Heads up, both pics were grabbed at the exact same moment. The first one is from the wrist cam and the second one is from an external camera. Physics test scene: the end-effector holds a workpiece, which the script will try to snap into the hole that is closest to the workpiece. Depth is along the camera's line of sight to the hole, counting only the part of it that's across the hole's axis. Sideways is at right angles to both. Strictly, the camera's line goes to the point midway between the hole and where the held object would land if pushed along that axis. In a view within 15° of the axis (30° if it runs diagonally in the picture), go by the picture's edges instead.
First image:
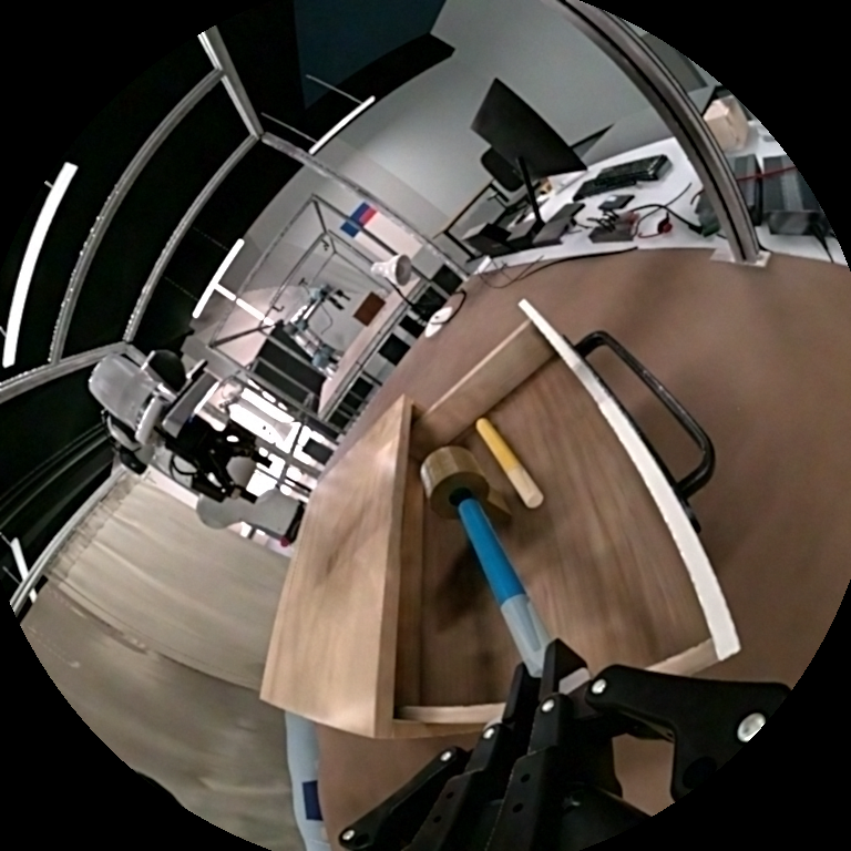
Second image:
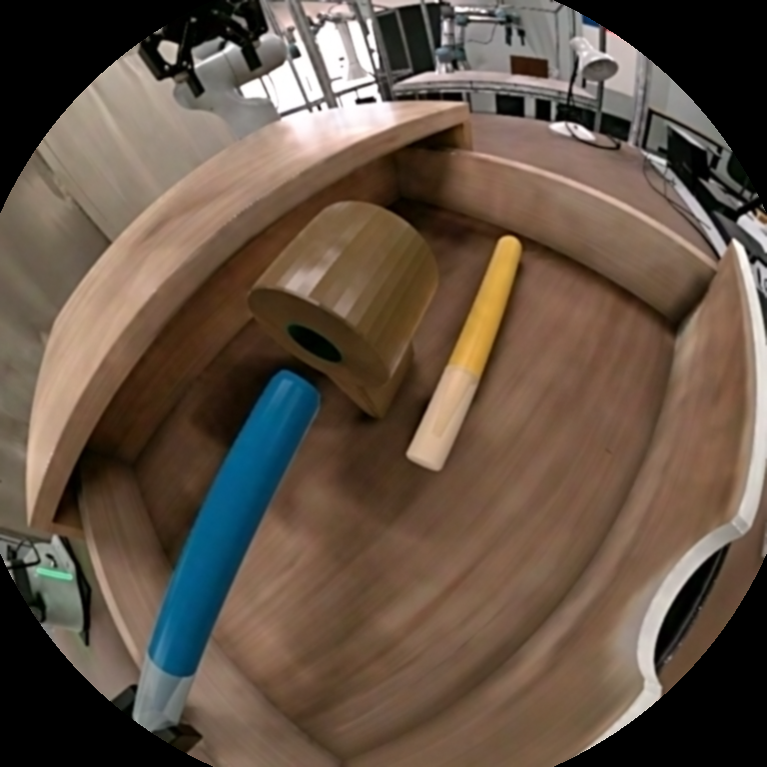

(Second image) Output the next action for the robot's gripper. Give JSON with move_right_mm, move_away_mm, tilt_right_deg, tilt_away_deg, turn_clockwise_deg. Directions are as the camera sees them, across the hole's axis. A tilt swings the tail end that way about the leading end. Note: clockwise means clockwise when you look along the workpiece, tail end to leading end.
{"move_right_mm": -2.4, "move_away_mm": 0.1, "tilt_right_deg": 0, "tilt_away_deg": 7, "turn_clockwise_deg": 0}
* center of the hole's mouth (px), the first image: [460, 496]
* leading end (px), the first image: [467, 505]
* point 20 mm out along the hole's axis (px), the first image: [467, 514]
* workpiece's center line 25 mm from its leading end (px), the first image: [477, 526]
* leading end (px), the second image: [300, 382]
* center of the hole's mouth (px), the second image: [314, 344]
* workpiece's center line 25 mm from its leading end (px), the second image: [254, 465]
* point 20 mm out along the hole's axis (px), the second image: [276, 406]
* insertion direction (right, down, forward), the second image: [0.44, -0.84, 0.31]
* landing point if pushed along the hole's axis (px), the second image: [321, 348]
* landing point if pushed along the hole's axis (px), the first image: [463, 495]

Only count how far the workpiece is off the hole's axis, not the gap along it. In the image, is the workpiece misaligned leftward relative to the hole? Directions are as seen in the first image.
No
